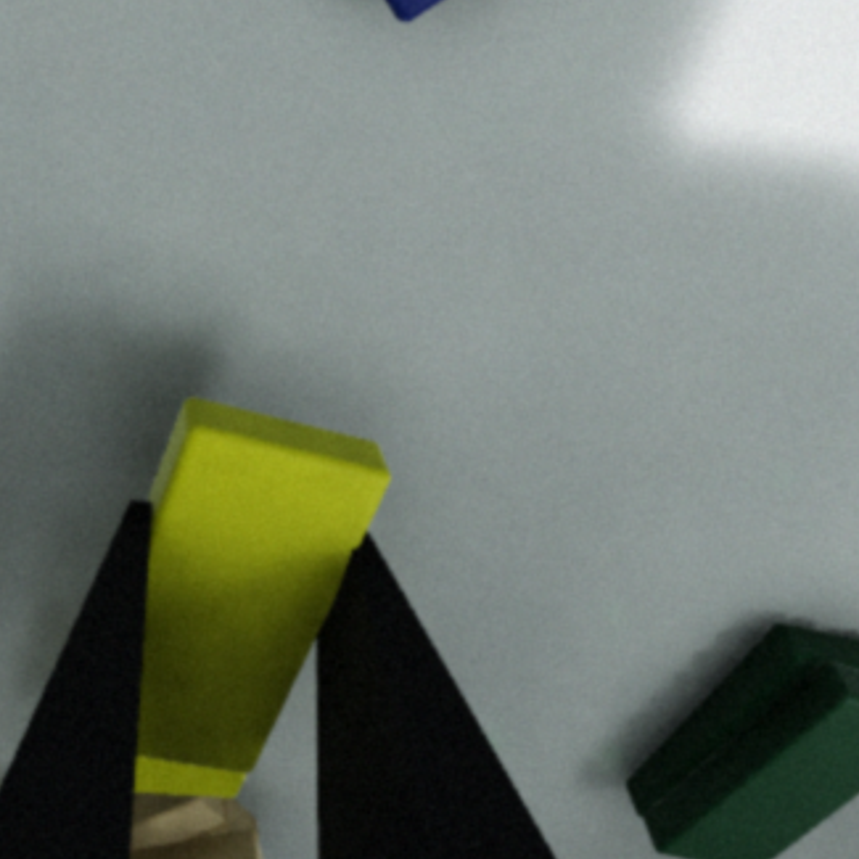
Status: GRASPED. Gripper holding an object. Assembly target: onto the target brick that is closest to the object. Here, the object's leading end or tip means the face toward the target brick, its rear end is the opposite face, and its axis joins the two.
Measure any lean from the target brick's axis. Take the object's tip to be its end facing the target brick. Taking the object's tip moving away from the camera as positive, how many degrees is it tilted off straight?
10°
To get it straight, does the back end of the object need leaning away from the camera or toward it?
Away from the camera
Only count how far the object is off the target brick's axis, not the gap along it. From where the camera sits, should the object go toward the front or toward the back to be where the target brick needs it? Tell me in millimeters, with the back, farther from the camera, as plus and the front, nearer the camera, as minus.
+29 mm
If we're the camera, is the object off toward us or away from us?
toward us
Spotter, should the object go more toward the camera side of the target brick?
No
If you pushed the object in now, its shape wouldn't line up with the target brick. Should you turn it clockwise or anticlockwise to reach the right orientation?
Turn it anticlockwise.
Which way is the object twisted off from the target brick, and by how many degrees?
Clockwise, 6°
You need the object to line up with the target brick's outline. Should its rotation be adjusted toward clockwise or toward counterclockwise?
It should be adjusted toward counterclockwise.
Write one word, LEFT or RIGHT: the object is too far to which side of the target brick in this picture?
RIGHT
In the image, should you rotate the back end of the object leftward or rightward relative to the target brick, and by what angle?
Leftward, 2°
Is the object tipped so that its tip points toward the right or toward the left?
Its tip points toward the left.
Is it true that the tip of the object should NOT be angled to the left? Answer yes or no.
yes
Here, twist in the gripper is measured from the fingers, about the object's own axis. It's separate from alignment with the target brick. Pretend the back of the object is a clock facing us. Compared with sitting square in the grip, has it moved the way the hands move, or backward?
It has moved the way the hands move, 6°.
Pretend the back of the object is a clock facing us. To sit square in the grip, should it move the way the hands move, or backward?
It should move backward, 6°.
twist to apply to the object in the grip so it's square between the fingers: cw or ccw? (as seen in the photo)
ccw
